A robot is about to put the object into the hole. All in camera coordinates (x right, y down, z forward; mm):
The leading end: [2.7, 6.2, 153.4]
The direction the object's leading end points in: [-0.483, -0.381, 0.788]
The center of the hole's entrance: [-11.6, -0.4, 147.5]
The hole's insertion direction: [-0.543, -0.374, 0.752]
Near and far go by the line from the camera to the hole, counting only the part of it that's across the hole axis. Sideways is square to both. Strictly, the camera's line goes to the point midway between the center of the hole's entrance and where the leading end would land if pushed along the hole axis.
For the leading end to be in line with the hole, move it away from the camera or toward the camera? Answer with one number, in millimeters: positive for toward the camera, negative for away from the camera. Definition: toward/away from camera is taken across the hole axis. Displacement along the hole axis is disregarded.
15.5
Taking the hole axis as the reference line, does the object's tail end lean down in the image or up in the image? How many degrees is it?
Down, 2°
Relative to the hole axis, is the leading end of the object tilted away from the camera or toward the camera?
Away
